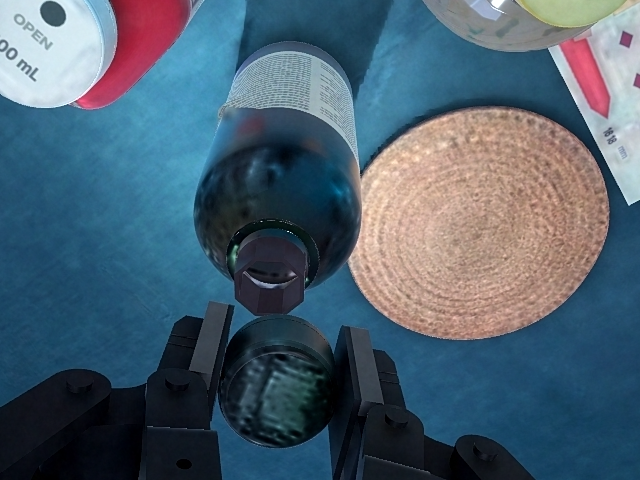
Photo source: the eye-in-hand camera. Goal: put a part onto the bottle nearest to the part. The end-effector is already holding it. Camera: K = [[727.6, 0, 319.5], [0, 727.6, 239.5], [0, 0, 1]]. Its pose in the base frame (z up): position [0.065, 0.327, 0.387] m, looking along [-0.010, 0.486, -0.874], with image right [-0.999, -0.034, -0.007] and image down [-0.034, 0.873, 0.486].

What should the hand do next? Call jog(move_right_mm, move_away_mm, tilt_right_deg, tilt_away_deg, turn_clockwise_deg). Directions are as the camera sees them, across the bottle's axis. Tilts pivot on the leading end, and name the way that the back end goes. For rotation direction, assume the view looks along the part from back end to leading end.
jog(-5.1, 5.9, -1, 13, 0)
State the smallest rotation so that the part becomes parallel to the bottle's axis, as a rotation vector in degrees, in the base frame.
[-13, 2, 0]
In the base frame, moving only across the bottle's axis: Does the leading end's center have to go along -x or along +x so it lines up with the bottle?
+x
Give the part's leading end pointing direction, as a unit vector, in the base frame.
[0.04, 0.22, -0.97]
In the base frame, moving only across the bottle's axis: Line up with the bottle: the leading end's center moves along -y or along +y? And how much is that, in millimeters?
+y, 5.4 mm
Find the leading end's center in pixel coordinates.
[279, 364]
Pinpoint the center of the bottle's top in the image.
[269, 288]
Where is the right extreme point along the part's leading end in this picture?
[333, 369]
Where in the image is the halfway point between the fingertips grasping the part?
[281, 358]
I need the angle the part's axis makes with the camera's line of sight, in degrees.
26 deg
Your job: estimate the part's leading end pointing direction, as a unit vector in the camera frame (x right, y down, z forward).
[-0.04, -0.28, 0.96]
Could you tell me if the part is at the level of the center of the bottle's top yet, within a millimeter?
No
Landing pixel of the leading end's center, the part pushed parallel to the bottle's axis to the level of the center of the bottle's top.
[287, 274]
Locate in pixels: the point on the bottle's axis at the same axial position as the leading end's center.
[258, 380]
